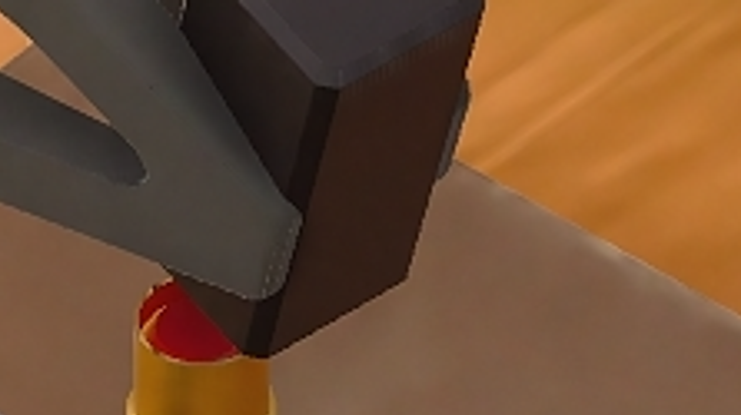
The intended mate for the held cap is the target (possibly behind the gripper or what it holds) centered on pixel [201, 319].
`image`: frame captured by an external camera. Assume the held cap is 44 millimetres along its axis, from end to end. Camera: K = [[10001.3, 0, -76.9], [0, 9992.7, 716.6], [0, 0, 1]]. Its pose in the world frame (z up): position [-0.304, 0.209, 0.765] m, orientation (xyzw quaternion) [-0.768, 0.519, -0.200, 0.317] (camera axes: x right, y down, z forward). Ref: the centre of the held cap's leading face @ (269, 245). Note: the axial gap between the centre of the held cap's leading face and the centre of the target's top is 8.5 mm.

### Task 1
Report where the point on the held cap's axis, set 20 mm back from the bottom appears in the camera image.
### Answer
(303, 119)
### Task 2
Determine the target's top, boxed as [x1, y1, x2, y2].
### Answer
[132, 271, 270, 366]
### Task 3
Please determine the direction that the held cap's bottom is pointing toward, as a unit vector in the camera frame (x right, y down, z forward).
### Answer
[-0.13, 0.55, 0.82]
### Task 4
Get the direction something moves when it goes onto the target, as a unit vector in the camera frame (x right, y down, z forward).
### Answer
[0.02, 0.69, 0.72]
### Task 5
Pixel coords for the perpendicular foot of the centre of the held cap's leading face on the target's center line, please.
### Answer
(201, 254)
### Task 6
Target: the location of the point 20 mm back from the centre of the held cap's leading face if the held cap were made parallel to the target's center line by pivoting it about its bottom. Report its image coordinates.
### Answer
(269, 90)
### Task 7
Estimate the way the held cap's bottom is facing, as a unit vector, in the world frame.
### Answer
[0.11, 0.21, -0.97]
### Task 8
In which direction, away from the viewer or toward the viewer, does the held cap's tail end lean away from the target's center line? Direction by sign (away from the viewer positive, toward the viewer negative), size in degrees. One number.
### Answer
-10.2
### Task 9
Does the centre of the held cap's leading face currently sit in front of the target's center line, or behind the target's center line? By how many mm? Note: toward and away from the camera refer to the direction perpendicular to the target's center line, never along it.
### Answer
1.3 mm behind
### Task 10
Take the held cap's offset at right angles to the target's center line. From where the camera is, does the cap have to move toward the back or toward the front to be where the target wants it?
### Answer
front
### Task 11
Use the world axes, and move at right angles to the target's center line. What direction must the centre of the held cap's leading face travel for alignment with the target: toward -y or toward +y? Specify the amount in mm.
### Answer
5.6 mm +y
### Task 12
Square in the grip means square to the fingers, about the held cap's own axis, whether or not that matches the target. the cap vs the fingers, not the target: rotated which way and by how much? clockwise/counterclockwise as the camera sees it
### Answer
clockwise, 4.9°
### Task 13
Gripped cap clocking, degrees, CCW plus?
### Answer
-4.9°
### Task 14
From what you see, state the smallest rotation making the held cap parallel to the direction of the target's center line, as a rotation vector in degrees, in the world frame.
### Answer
[-12, 6, 0]
